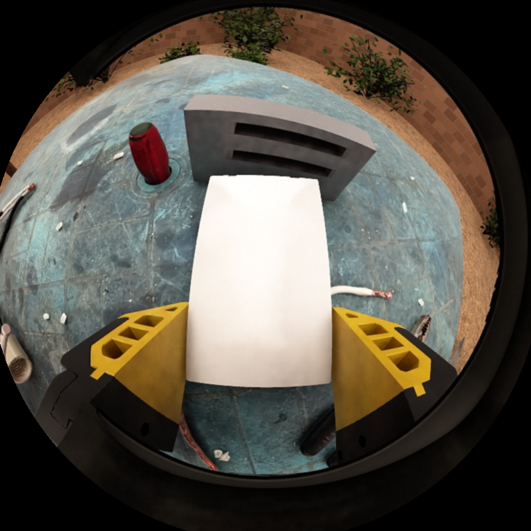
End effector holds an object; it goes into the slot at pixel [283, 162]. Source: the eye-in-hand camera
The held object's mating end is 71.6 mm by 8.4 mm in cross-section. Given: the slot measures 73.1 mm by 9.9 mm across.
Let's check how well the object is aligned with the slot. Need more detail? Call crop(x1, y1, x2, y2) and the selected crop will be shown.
crop(110, 80, 420, 390)
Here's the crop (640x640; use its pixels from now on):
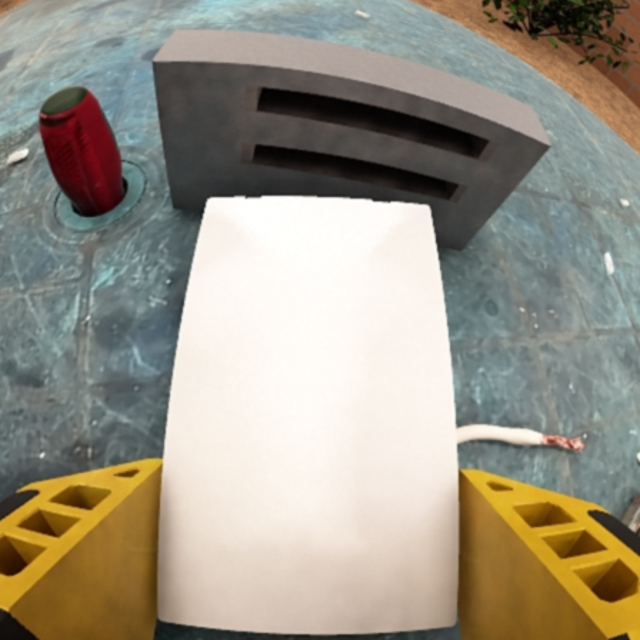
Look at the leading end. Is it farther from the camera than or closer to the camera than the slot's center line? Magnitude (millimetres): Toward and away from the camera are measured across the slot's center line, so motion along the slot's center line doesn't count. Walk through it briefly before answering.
Leading end at (318, 203), slot at (358, 170)
Gap along the axis ≈ 16.0 mm
Pushed straight in, it lands at (320, 171)
Its miss has a component of 1.9 px farther from the camera
Scale that way ≈ 2.05 px/mm
Offset = 1.9 / 2.05 = 0.9 mm
=> 0.9 mm farther
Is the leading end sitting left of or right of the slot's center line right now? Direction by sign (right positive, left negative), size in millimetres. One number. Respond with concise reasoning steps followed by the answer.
Leading end at (318, 203), slot at (358, 170)
Gap along the axis ≈ 16.0 mm
Pushed straight in, it lands at (320, 171)
Its miss has a component of 38.0 px left
Scale that way ≈ 2.91 px/mm
Offset = 38.0 / 2.91 = 13.1 mm
=> -13.1
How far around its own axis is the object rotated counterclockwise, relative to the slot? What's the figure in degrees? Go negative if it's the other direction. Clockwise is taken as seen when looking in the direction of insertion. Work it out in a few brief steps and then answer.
Across its leading end, its midline runs from (209, 205) to (426, 210)
Matched to the slot, that would run from (207, 192) to (420, 221)
So it's rolled about 10° counterclockwise
=> 10
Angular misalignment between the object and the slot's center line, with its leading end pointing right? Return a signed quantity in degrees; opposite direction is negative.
-1
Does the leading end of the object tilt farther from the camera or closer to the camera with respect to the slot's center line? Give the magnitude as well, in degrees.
1° farther
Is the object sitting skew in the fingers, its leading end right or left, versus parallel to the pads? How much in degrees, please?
1° left
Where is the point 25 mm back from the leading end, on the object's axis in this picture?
(316, 265)
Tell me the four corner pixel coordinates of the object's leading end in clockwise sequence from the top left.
(207, 197), (429, 202), (423, 218), (212, 212)
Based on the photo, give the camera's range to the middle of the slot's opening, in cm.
14.2 cm
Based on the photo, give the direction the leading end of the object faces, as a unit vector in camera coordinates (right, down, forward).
[0.02, -0.95, 0.31]
